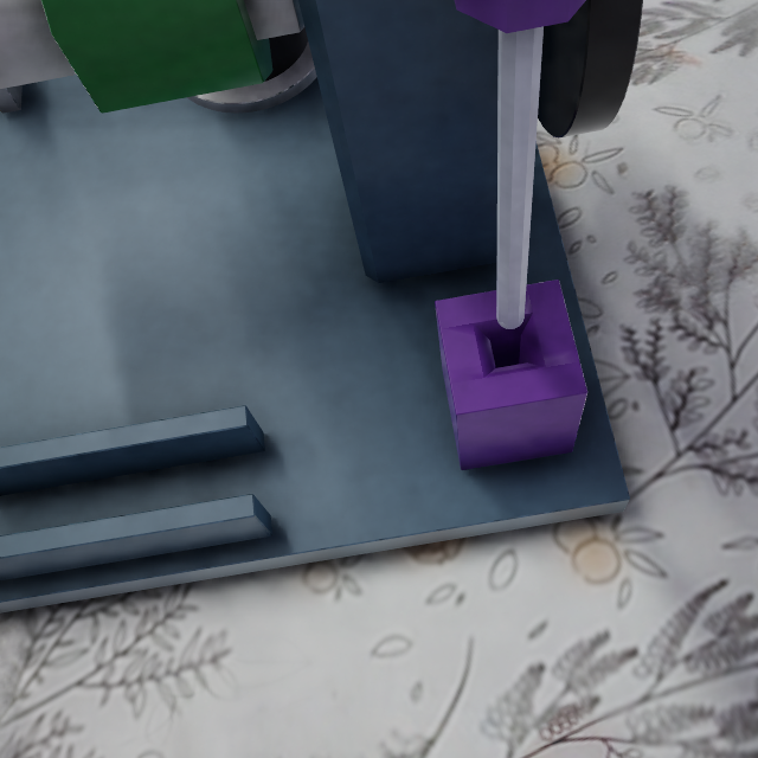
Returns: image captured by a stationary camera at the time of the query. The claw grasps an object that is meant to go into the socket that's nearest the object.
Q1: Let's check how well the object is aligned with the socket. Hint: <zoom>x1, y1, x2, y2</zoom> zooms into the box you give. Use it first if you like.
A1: <zoom>410, 220, 620, 430</zoom>
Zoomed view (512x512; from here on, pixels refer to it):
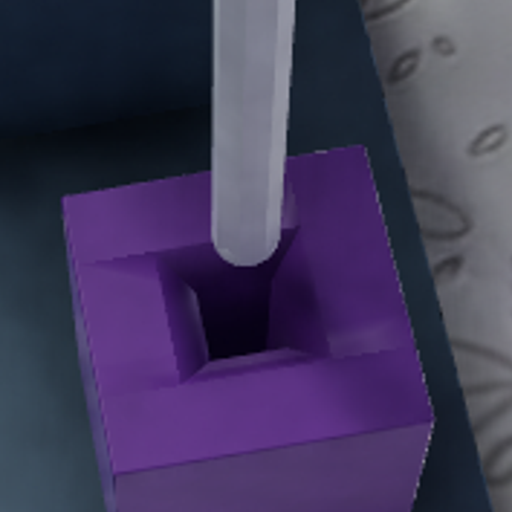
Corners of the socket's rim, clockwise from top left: (162, 256), (295, 233), (324, 354), (186, 377)
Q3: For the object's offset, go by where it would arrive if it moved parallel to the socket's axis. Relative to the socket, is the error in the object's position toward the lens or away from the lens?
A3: Away from the lens
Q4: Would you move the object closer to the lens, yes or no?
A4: Yes
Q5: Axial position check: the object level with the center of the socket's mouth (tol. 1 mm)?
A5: No
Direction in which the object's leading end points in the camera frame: [0.12, 0.39, 0.91]
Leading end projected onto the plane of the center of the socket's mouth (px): (243, 273)
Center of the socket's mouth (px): (241, 304)
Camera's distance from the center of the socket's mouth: 18.3 cm
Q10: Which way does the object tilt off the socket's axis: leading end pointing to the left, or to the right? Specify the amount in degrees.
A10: 0°
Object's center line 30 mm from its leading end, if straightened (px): (254, 45)
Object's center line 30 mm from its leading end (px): (252, 49)
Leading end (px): (245, 247)
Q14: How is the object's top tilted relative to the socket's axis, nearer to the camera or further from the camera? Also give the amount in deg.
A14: Nearer, 1°
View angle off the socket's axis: 26°
